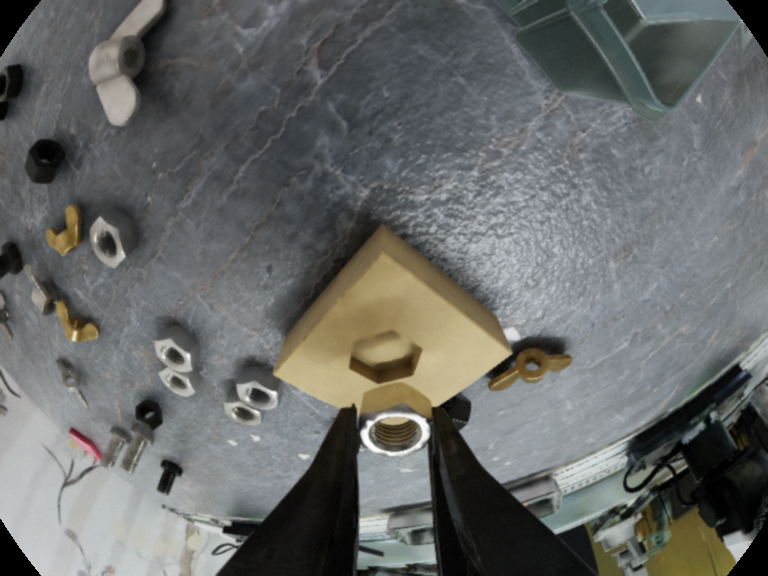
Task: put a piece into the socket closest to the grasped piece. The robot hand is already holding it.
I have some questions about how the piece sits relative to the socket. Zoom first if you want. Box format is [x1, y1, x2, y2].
[310, 320, 480, 490]
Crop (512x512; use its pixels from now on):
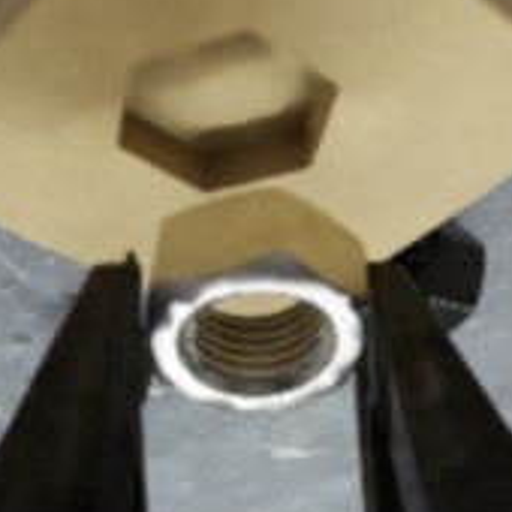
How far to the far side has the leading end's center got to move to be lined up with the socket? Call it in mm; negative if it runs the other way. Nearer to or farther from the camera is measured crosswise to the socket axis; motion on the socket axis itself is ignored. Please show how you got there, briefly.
Leading end at [252, 267], socket at [225, 118]
Gap along the axis ≈ 19.6 mm
Pushed straight in, it lands at [248, 148]
Its miss has a component of 30.0 px to the far side
Scale that way ≈ 5.24 px/mm
Offset = 30.0 / 5.24 = 5.7 mm
=> -5.7
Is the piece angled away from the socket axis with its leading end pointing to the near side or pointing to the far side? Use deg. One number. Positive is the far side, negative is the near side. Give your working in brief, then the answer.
If it were straight, the piece would be seen about 55° from end-on
It's seen about 42° from end-on
Its tail end leans 55 - 42 = 13° to the near side, so its leading end points to the far side
=> 13
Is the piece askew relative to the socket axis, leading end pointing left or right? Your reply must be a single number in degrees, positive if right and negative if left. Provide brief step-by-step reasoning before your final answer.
Leading end at [252, 267]
10 mm back along its center line: [255, 327]
If it were straight, that would be at [255, 339]
The difference has a component of 0.6 px right
At about 9.12 px/mm, that's 0.6 / 9.12 = 0.1 mm
Its tail end leans asin(0.1 / 10) = 1° that way, so its leading end points left
=> -1
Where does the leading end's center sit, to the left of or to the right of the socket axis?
right
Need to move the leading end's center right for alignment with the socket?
no
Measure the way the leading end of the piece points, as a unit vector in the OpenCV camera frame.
[-0.01, -0.34, 0.94]
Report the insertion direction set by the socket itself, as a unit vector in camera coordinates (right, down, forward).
[-0.01, -0.53, 0.85]
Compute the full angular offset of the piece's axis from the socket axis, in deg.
12 deg
